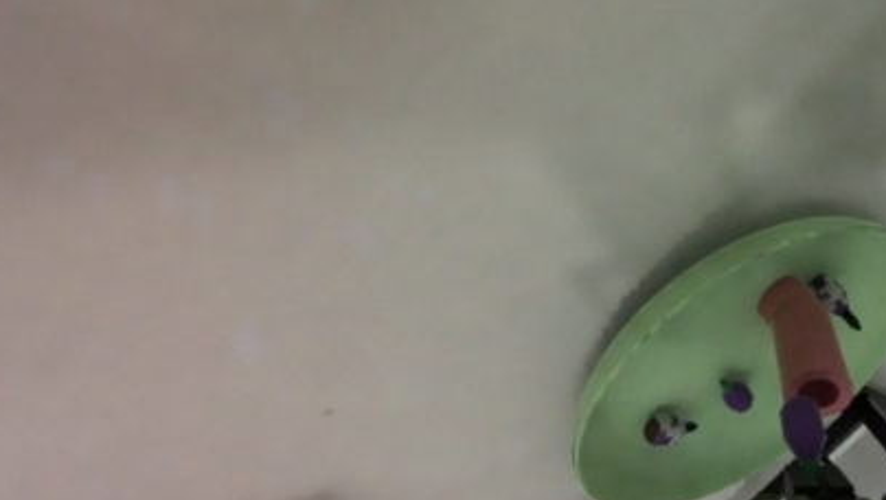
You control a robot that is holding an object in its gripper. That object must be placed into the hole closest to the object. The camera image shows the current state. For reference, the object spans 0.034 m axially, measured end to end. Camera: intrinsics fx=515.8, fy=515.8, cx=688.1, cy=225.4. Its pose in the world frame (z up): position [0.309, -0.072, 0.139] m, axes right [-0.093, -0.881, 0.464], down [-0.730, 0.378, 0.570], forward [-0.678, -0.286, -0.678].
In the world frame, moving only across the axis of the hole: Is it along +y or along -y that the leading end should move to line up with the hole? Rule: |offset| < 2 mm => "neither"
-y
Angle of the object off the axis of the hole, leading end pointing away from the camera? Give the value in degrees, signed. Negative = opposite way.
-7.4
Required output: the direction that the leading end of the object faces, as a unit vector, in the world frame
[-0.11, -0.45, -0.89]
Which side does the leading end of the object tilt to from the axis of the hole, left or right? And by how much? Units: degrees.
0.0°
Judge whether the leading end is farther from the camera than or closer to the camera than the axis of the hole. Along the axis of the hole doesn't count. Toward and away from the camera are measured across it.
closer
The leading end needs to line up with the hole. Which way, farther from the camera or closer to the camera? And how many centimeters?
0.94 cm farther
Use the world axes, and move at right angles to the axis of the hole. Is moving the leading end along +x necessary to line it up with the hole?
no
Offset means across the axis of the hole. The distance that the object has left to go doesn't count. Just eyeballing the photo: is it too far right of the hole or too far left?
It's too far left.
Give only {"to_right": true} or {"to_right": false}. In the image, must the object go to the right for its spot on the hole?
{"to_right": true}
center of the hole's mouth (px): (818, 394)
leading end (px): (797, 403)
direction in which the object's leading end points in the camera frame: [-0.01, -0.60, 0.80]
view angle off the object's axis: 56.5°
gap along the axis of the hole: 1.12 cm
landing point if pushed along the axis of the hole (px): (793, 381)
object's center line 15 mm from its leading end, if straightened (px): (804, 437)
